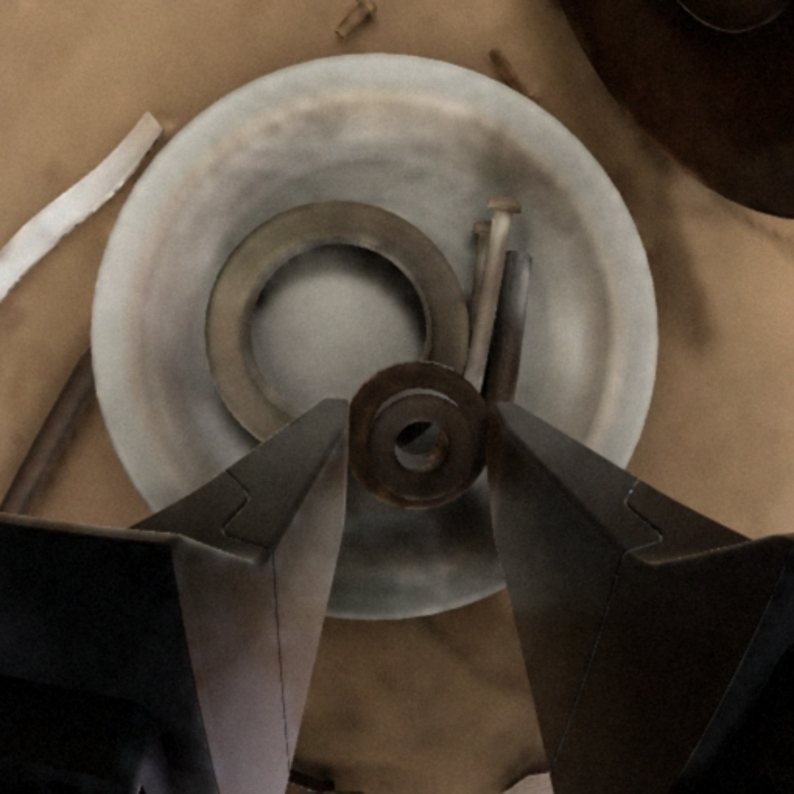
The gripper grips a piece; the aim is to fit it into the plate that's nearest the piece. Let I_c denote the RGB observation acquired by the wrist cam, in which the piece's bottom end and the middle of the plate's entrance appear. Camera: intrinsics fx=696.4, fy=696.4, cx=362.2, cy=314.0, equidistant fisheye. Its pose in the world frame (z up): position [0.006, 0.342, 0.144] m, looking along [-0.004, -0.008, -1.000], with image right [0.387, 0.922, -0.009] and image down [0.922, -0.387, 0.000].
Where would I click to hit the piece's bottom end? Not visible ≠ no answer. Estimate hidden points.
(416, 431)

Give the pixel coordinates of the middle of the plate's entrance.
(375, 340)

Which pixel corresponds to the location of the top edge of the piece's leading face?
(416, 359)

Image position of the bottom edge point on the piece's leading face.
(415, 500)

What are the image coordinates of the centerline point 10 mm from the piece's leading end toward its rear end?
(419, 442)

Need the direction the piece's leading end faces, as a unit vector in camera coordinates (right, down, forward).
[0.01, -0.01, 1.00]

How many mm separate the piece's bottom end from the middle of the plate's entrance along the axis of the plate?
Hard to tell when looking along the axis: probably 0 to 9 mm. A side view would settle it.

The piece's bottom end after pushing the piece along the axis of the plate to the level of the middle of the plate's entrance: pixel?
(415, 430)

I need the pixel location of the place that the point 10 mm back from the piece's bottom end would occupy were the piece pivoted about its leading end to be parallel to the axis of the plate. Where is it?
(420, 441)

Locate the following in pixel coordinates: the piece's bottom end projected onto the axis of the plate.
(375, 341)

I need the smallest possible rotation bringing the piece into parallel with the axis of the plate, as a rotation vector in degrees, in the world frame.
[0, 0, 0]

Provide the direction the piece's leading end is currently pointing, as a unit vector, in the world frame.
[-0.01, 0.01, -1.00]

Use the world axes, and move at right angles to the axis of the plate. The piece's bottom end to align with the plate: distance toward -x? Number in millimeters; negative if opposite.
17.2

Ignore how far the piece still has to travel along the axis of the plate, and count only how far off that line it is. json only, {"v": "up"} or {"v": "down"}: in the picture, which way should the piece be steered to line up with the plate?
{"v": "up"}

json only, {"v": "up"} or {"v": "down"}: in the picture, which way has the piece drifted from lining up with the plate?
{"v": "down"}

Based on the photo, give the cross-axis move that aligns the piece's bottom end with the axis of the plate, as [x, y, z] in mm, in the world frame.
[-17.2, -0.5, 0.0]

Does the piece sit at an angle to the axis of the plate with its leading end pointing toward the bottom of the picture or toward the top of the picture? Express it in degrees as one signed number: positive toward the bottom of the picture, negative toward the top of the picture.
0
